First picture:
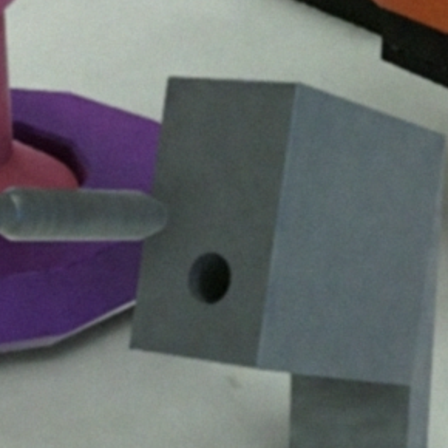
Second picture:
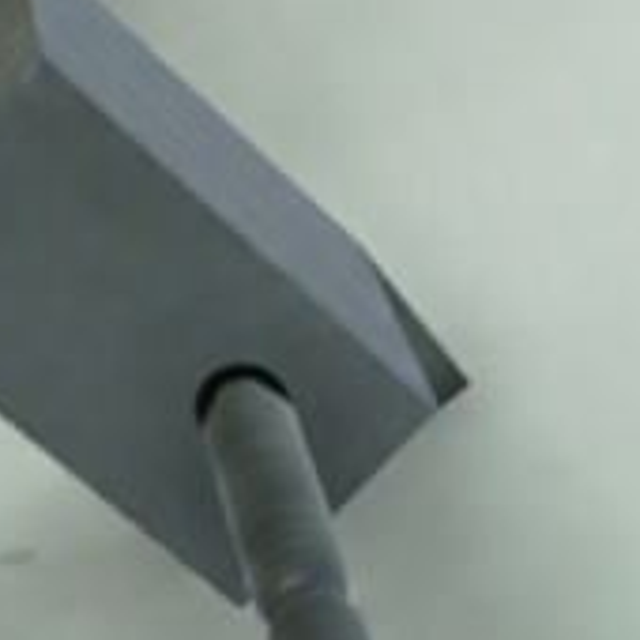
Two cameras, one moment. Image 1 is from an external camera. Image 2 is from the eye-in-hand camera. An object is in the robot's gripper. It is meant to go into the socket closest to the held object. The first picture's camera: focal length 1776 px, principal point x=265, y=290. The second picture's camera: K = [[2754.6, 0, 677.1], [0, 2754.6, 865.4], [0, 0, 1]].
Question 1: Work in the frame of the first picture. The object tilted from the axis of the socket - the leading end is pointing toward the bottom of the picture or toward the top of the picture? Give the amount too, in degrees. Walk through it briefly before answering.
Leading end at x=159, y=215
20 mm back along its center line: x=43, y=214
If it were straight, that would be at x=54, y=193
The difference has a component of 22.4 px toward the bottom of the picture
At about 8.72 px/mm, that's 22.4 / 8.72 = 2.6 mm
Its rear end leans asin(2.6 / 20) = 7° that way, so its leading end points toward the top of the picture
=> up, 7°

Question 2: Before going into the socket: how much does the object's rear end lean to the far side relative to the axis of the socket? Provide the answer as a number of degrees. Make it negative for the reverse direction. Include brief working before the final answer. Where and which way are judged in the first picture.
Leading end at x=159, y=215
20 mm back along its center line: x=43, y=214
If it were straight, that would be at x=54, y=193
The difference has a component of 8.3 px to the far side
At about 6.62 px/mm, that's 8.3 / 6.62 = 1.3 mm
Its rear end leans asin(1.3 / 20) = 4° that way, so its leading end points to the near side
=> 4

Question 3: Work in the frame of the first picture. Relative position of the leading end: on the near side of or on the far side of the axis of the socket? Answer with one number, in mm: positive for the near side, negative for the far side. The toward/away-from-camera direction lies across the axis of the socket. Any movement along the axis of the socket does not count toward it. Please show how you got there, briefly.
The first picture: leading end at x=159, y=215, socket at x=209, y=278
The second picture: leading end at x=241, y=400, socket at x=242, y=409
Let g be the gap along the axis, d the offset away from the first picture's camera, and s the offset downward in the first picture
s ≈ -6.6 mm
In the first picture it looks 7.4 mm out along the axis: 0.58 g + 0.81 d + 0.02 s = 7.4
In the second picture it looks 0.1 mm across the axis (right is positive): -0.89 d + 0.46 s = 0.1
Solving: g = 17.9 mm, d = -3.5 mm
=> 3.5
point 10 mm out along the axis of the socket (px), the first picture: x=164, y=270
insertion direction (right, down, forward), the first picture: [0.55, 0.09, 0.83]
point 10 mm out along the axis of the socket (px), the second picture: x=257, y=459
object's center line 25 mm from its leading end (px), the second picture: x=305, y=600
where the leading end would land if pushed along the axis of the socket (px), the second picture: x=214, y=312
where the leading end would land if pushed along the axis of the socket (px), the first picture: x=240, y=233

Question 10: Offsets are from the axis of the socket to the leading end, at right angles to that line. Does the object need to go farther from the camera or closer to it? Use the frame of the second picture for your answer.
Farther from the camera, by 7.5 mm.

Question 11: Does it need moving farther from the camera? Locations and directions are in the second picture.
Yes.
